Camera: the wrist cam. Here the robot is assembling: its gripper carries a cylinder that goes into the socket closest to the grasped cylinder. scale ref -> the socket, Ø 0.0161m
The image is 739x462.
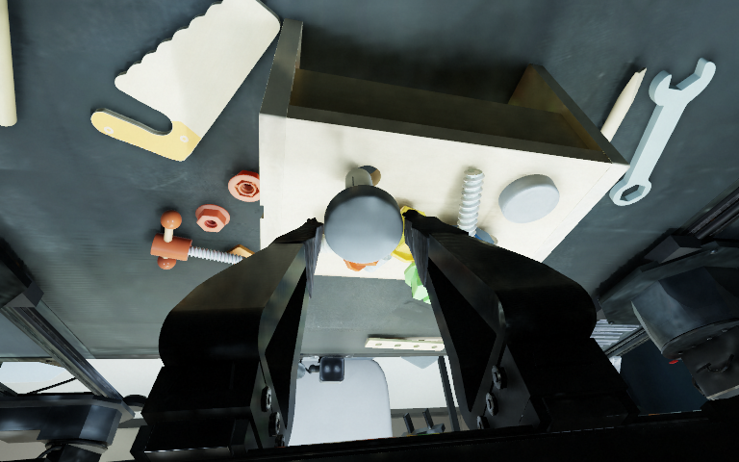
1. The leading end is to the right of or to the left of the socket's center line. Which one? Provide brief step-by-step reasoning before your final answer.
Leading end at x=358, y=180, socket at x=366, y=177
Gap along the axis ≈ 4.1 mm
Pushed straight in, it lands at x=357, y=175
Its miss has a component of 8.3 px to the left
Scale that way ≈ 1.84 px/mm
Offset = 8.3 / 1.84 = 4.5 mm
So: left

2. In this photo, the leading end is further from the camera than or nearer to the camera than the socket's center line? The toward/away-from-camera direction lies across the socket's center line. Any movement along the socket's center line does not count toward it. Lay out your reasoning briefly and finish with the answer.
Leading end at x=358, y=180, socket at x=366, y=177
Gap along the axis ≈ 4.1 mm
Pushed straight in, it lands at x=357, y=175
Its miss has a component of 2.7 px nearer to the camera
Scale that way ≈ 1.42 px/mm
Offset = 2.7 / 1.42 = 1.9 mm
So: nearer

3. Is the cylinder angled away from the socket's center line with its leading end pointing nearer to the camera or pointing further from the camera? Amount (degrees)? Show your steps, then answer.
Leading end at x=358, y=180
50 mm back along its center line: x=363, y=225
If it were straight, that would be at x=365, y=254
The difference has a component of 24.2 px nearer to the camera
At about 1.49 px/mm, that's 24.2 / 1.49 = 16.2 mm
Its rear end leans asin(16.2 / 50) = 19° that way, so its leading end points further from the camera
So: further, 19°
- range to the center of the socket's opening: 19.9 cm
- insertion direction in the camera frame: [-0.08, -0.75, 0.66]
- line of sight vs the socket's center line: 41°
